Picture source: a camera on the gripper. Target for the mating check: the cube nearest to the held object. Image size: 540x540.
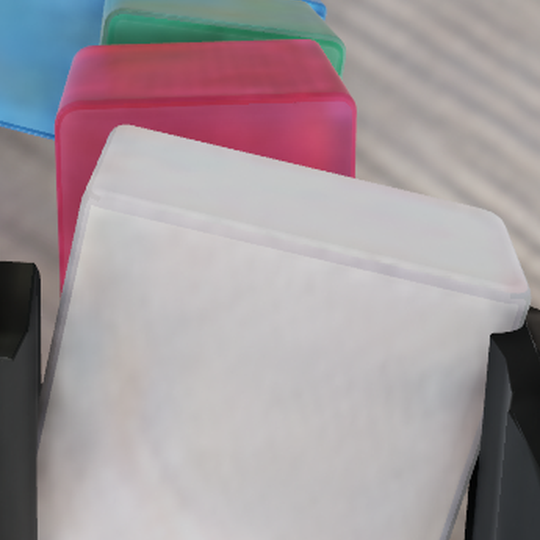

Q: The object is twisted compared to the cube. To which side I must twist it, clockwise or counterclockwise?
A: Counterclockwise
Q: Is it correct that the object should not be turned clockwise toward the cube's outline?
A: Yes
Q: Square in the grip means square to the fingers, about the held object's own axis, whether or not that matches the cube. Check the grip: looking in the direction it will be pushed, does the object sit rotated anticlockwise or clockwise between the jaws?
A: It sits rotated clockwise between the jaws.
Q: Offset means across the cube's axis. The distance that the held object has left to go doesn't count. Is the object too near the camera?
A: Yes
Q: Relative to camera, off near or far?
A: Near
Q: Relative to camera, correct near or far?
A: Far
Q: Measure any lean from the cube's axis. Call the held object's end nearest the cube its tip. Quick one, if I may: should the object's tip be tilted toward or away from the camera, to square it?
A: Away
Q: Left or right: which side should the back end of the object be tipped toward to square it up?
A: Right
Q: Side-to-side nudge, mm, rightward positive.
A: -3.4 mm
